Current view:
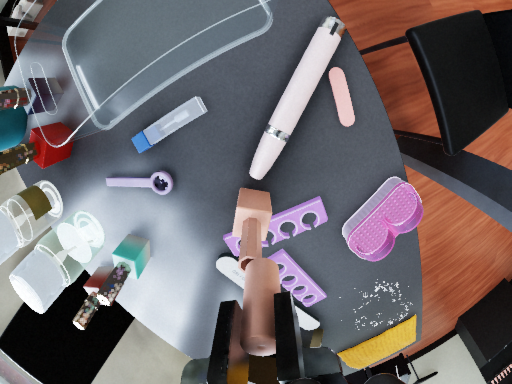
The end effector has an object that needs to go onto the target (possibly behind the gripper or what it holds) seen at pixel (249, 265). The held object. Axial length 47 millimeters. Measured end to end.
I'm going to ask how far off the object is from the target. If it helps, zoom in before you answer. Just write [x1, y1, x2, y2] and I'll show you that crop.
[190, 220, 320, 350]
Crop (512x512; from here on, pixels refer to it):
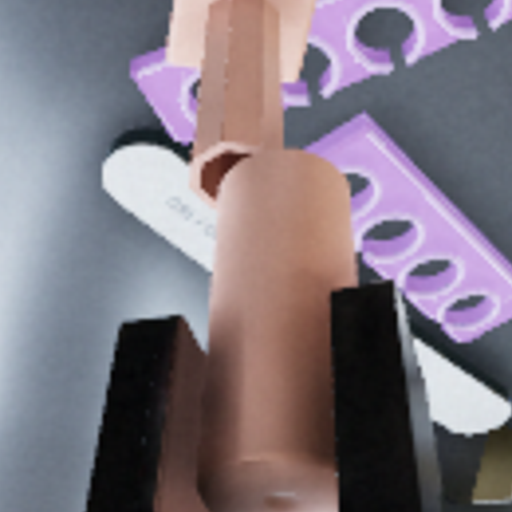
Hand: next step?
Move the object 6.7 mm to the left. Then slide it straight on.
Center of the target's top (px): (235, 179)
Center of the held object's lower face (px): (284, 199)
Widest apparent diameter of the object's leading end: 131 px
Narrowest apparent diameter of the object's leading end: 97 px
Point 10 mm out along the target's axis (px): (234, 228)
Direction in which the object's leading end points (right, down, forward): [0.02, -0.36, 0.93]
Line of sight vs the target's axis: 41°
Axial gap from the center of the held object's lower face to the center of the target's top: 4.2 mm
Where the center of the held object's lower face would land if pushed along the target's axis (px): (284, 179)
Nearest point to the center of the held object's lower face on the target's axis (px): (235, 198)
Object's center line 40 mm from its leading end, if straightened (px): (291, 449)
